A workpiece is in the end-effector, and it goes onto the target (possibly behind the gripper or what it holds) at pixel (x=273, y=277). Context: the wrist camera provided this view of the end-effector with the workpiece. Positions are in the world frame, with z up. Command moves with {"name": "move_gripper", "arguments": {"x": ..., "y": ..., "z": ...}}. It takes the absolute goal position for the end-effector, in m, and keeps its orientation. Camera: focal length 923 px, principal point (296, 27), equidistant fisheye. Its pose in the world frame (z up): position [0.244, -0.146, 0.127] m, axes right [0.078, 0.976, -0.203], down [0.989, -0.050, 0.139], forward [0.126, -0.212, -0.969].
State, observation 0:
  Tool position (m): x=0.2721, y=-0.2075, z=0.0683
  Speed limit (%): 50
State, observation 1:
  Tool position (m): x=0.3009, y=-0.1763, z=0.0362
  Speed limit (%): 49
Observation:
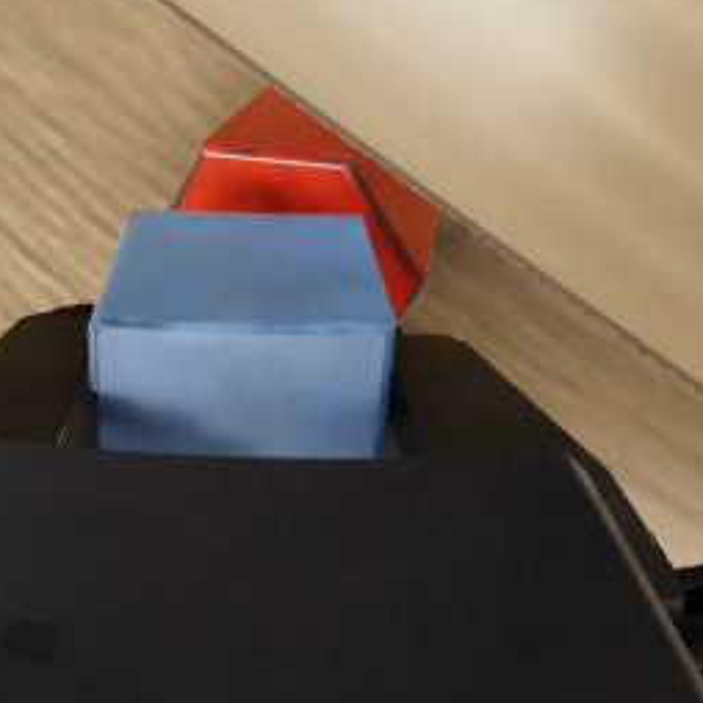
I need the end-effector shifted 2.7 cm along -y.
{"name": "move_gripper", "arguments": {"x": 0.3009, "y": -0.2033, "z": 0.0362}}
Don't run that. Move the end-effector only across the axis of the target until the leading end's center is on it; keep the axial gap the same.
{"name": "move_gripper", "arguments": {"x": 0.3026, "y": -0.1765, "z": 0.0362}}
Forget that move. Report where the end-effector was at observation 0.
x=0.2721, y=-0.2075, z=0.0683
